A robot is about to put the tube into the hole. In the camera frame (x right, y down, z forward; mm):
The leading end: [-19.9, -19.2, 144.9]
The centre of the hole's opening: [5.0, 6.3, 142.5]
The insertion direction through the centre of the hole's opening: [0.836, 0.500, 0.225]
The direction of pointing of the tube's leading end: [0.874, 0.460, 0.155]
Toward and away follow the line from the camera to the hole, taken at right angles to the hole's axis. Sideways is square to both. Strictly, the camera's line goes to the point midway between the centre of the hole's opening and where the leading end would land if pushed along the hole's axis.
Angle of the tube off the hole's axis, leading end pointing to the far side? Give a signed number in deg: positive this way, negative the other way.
-4
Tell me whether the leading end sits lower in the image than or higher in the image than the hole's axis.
Higher
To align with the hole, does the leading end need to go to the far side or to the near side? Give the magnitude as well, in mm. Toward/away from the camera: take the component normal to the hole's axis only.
Near side, 10 mm
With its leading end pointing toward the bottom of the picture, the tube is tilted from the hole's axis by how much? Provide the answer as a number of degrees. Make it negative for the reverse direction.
-3
